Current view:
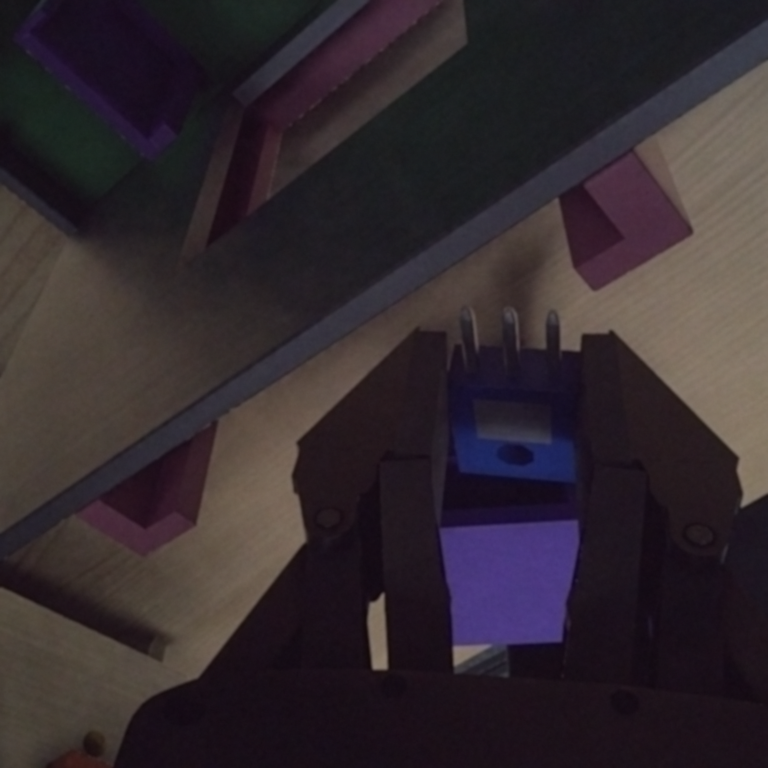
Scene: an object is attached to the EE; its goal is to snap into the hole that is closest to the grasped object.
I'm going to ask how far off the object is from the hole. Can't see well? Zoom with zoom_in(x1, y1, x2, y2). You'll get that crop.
zoom_in(230, 140, 650, 560)
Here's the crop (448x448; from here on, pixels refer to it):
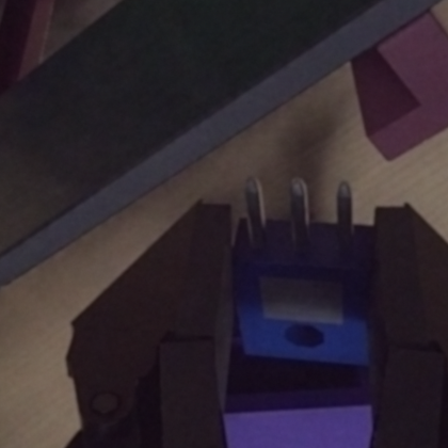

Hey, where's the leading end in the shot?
(309, 338)

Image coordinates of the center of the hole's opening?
(282, 362)

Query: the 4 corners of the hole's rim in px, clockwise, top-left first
(208, 339), (352, 329), (362, 387), (209, 396)

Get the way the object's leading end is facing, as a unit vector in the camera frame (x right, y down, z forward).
[0.15, 0.62, 0.77]

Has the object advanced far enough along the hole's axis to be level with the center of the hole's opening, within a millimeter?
yes

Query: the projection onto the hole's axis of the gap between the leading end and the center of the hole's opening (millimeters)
1.0

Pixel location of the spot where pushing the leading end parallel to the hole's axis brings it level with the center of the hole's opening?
(309, 341)

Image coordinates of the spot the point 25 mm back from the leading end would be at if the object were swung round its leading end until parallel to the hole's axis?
(305, 251)

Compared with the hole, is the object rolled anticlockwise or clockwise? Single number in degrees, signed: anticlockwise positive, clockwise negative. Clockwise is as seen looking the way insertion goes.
-12

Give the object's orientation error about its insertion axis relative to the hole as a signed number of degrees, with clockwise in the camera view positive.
12°

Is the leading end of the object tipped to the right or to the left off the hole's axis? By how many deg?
1 deg right

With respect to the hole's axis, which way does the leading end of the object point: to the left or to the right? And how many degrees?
1 deg right

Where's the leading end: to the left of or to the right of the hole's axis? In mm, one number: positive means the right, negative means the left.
+5.8

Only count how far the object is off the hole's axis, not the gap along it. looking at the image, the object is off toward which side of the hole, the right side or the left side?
the right side

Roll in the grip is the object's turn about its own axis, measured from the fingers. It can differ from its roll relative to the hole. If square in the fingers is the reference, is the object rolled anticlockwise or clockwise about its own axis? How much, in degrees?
6 deg clockwise

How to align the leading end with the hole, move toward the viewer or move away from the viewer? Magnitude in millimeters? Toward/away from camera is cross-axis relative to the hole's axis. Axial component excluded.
5.4 mm toward

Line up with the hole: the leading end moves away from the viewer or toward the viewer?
toward

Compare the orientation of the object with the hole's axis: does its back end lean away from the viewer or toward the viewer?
toward

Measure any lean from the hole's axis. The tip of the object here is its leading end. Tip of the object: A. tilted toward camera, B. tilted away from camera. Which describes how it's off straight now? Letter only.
B

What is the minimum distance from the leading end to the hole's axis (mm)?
7.9
